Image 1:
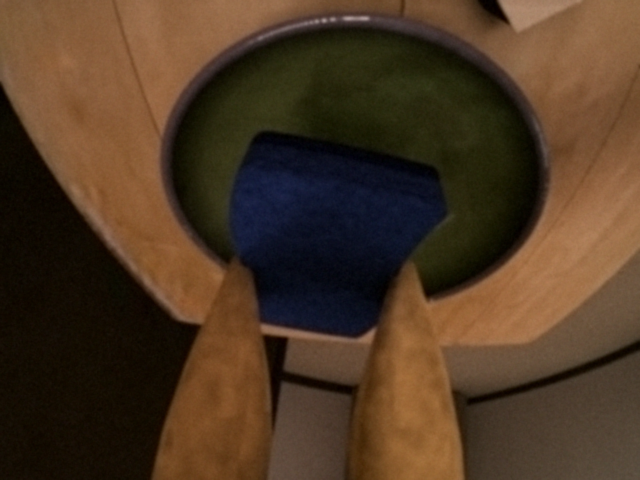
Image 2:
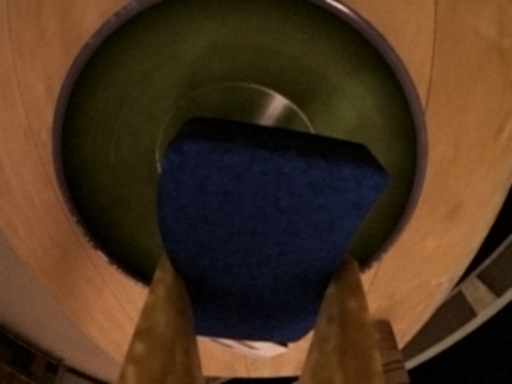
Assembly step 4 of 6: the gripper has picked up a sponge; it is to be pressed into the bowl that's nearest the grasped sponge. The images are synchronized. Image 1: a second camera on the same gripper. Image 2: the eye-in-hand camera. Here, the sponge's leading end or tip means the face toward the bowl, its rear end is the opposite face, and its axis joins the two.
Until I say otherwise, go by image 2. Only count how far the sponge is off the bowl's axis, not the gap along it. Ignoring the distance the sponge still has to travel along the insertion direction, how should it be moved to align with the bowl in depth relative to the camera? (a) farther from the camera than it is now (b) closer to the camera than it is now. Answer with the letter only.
b
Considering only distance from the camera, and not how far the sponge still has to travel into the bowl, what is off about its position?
It is too far from the camera
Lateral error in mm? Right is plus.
13 mm
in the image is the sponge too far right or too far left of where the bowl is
too far right
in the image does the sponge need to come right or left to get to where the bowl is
left
